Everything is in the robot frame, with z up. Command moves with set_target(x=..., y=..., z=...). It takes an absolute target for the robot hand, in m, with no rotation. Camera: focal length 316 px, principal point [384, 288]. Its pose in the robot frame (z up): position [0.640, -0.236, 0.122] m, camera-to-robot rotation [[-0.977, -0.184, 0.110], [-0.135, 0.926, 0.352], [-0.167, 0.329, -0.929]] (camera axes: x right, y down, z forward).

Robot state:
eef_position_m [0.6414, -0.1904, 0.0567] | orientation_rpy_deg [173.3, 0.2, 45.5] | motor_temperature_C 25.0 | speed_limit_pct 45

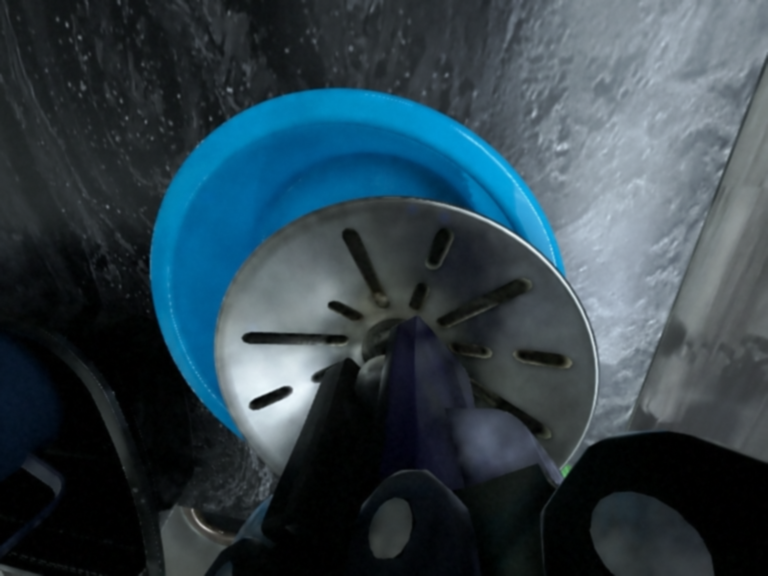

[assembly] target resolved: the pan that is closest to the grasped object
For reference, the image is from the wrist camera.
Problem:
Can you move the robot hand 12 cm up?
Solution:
set_target(x=0.6414, y=-0.1904, z=0.1767)
